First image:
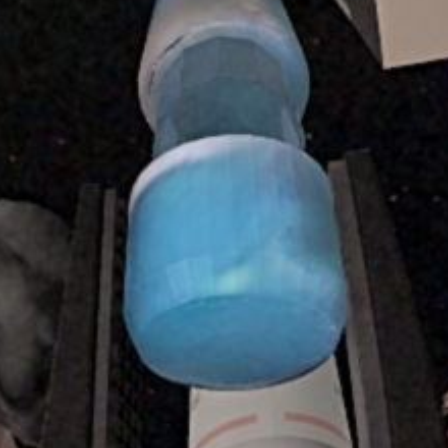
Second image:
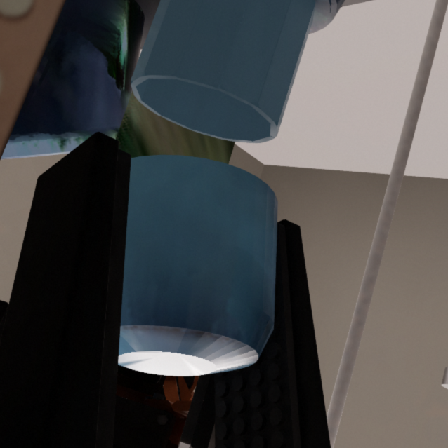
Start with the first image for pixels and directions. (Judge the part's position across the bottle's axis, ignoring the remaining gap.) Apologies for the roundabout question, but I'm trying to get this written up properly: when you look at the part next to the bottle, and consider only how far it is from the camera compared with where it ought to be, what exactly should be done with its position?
Move it closer to the camera
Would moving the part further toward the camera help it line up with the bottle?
Yes
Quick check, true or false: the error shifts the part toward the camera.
False
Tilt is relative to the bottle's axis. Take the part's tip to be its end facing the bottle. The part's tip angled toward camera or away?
toward
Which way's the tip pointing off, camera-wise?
Toward the camera.
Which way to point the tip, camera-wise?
Away from the camera.
